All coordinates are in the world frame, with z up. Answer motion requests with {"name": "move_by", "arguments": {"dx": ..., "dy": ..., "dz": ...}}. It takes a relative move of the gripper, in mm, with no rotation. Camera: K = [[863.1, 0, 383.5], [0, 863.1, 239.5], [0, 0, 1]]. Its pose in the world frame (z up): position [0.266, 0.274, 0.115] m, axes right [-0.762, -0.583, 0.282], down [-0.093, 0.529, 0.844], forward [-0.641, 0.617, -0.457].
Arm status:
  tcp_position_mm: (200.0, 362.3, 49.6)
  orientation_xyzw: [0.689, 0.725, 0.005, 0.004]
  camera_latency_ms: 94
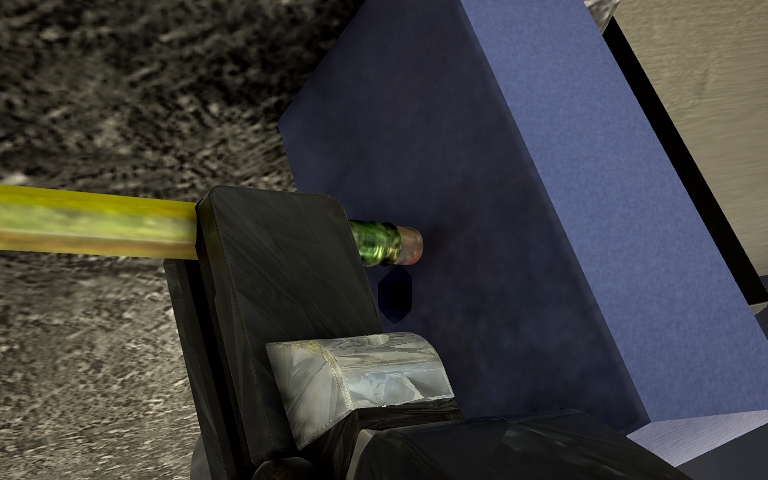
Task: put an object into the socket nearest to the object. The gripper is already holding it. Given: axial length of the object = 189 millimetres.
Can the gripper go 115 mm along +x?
{"name": "move_by", "arguments": {"dx": 115.0, "dy": 0.0, "dz": 0.0}}
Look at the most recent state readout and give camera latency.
94 ms
